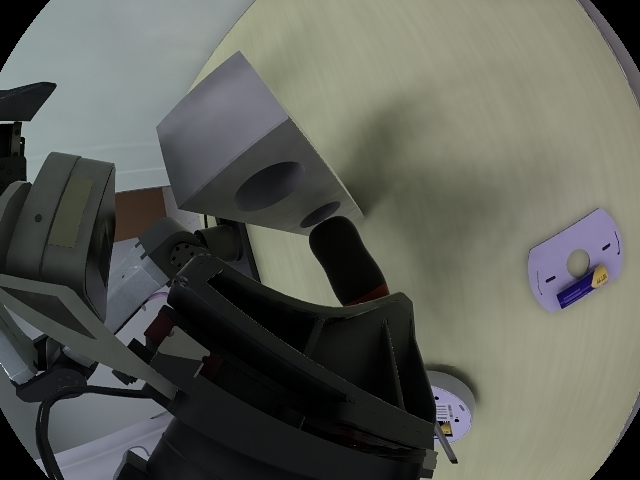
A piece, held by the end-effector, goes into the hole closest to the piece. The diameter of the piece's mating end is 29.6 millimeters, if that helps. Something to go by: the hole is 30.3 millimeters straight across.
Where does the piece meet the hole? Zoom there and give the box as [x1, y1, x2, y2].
[240, 160, 390, 310]
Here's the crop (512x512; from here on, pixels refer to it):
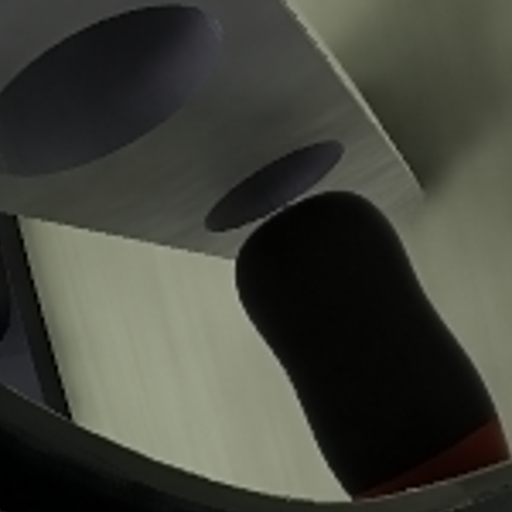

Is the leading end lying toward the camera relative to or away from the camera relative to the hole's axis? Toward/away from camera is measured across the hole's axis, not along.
Toward

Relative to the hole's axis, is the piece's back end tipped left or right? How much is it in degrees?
Left, 1°

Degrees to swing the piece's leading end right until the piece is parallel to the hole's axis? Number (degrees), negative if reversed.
-1
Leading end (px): [288, 214]
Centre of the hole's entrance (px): [274, 188]
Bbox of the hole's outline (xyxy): [204, 140, 343, 232]
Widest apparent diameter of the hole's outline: 161 px
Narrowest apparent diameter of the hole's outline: 44 px
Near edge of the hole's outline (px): [262, 167]
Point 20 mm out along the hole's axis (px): [329, 278]
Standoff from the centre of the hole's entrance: 7.8 mm
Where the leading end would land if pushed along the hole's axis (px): [266, 178]
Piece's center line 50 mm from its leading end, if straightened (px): [435, 461]
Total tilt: 1°
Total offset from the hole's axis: 8.4 mm
